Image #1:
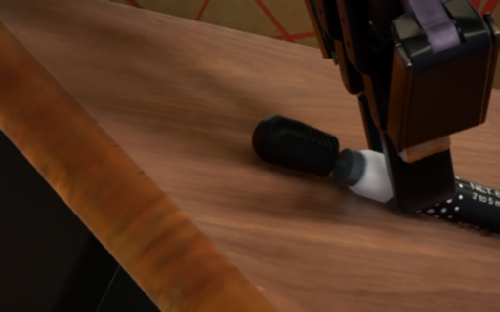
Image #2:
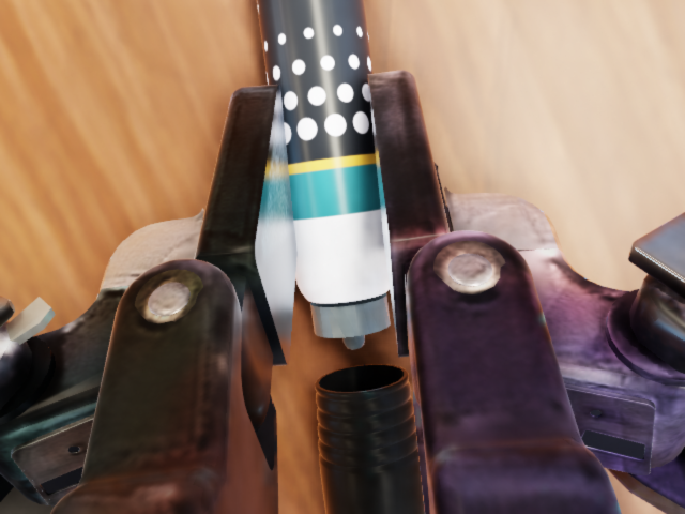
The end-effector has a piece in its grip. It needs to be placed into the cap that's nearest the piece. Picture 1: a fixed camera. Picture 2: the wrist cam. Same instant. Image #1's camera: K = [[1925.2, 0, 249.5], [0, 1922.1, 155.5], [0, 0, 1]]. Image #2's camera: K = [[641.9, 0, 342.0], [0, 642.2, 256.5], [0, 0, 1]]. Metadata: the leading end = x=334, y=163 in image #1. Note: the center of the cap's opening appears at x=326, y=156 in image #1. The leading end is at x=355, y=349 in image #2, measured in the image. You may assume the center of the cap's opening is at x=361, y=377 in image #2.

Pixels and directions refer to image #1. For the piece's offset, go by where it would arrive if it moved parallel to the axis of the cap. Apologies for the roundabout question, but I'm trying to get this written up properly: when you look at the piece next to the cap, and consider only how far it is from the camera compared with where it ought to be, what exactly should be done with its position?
Move it closer to the camera
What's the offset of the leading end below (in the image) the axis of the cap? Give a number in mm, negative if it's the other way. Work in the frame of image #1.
2
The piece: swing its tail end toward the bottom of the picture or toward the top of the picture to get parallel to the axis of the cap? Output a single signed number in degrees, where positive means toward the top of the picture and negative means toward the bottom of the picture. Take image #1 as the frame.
-1
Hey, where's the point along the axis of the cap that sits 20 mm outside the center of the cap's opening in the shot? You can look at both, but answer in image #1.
x=373, y=171
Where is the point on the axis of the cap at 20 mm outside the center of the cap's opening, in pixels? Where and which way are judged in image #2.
x=346, y=257
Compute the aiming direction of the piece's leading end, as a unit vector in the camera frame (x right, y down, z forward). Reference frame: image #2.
[0.13, 0.99, 0.11]
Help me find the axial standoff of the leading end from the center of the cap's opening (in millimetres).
4 mm
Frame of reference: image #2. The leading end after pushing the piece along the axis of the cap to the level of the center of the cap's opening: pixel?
x=358, y=374
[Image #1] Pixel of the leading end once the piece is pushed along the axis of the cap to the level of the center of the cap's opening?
x=323, y=160
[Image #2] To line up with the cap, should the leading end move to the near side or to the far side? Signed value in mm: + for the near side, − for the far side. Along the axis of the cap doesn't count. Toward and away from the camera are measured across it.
2
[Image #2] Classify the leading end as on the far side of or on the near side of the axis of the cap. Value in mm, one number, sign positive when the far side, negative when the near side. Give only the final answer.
2
